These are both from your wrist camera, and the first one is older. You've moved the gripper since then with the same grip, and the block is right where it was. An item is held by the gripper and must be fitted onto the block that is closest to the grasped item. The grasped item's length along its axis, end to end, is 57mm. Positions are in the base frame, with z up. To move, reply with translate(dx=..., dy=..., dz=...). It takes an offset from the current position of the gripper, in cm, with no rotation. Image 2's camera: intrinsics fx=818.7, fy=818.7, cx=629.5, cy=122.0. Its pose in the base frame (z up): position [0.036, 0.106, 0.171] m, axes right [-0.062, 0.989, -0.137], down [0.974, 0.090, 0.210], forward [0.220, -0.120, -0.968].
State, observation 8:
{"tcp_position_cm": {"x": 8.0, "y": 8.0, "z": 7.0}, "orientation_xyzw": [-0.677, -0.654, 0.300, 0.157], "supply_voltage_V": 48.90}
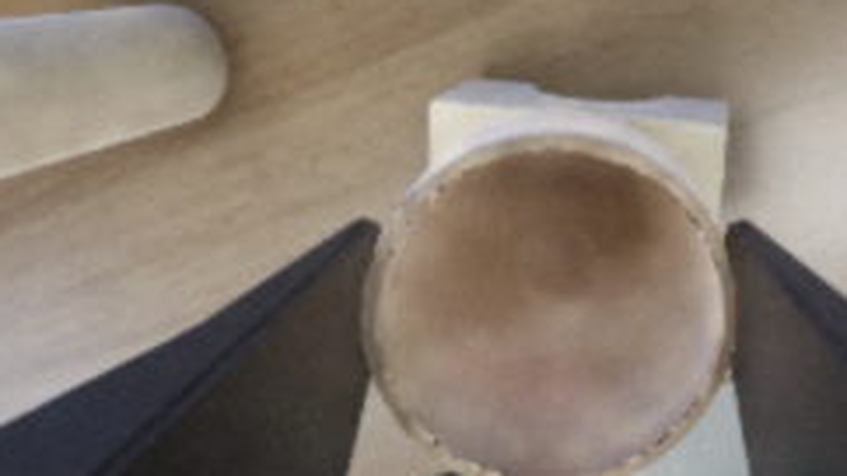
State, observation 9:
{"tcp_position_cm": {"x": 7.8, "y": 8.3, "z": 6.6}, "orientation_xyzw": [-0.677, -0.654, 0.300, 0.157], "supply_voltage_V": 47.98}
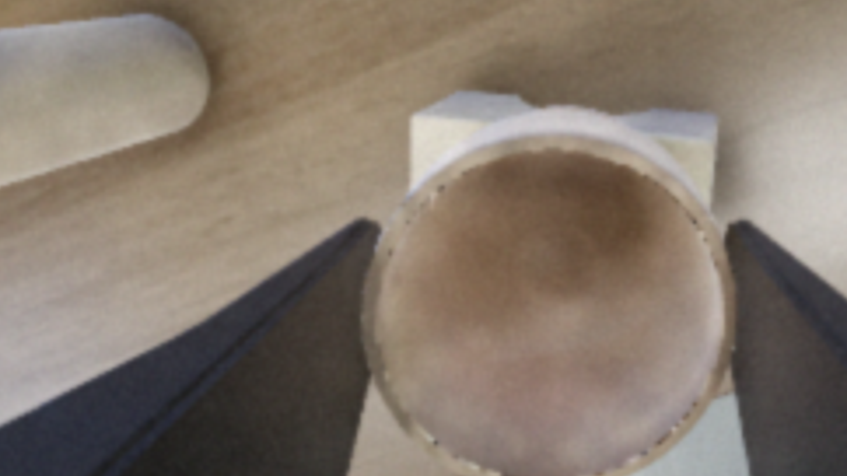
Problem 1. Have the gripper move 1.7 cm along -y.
translate(dx=0.0, dy=-1.7, dz=0.0)
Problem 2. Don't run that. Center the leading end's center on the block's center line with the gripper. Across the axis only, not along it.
translate(dx=-0.1, dy=-0.3, dz=0.0)
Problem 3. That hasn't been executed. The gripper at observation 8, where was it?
{"x": 8.0, "y": 8.0, "z": 7.0}
